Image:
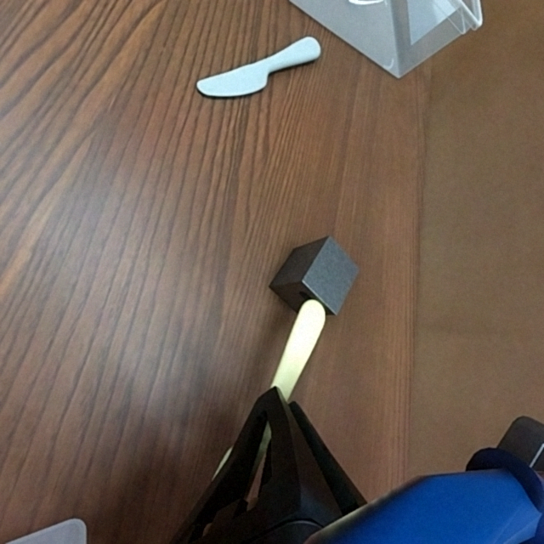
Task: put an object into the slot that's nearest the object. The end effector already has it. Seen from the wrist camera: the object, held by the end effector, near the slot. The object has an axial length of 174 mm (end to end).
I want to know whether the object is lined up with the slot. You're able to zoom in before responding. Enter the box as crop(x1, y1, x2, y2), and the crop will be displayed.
crop(210, 270, 370, 430)
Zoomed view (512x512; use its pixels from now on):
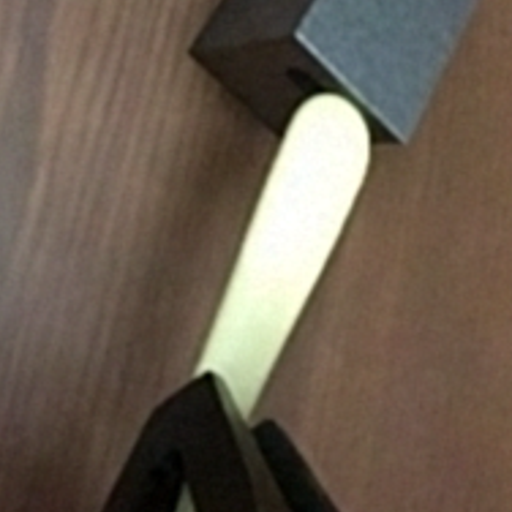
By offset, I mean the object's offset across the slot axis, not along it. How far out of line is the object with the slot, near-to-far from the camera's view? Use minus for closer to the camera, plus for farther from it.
-3.2 mm
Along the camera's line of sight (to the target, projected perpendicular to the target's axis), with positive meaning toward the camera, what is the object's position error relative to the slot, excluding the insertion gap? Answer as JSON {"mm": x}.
{"mm": 3.2}
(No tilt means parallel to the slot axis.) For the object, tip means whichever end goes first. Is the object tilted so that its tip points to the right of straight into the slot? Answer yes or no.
no
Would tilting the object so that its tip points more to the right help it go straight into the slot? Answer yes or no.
yes
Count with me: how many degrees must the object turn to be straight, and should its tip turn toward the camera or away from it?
8.2 degrees, toward the camera.
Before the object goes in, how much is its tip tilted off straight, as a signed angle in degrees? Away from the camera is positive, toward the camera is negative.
+8.2°
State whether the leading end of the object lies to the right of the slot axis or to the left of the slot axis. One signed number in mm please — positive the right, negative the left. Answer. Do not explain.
5.7
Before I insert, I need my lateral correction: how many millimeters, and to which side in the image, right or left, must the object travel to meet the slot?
5.7 mm, left
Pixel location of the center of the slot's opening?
(321, 98)
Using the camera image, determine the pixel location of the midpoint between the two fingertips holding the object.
(216, 416)
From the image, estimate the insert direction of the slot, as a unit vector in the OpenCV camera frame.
[0.51, -0.74, 0.43]
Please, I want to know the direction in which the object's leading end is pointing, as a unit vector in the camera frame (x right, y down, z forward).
[0.43, -0.70, 0.57]
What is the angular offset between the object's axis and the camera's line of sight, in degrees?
56.8
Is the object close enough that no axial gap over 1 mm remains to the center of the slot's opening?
yes
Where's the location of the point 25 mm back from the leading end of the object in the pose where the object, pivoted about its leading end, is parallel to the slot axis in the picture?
(296, 196)
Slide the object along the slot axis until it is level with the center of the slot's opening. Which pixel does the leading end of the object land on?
(346, 105)
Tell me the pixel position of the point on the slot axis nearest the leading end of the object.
(321, 98)
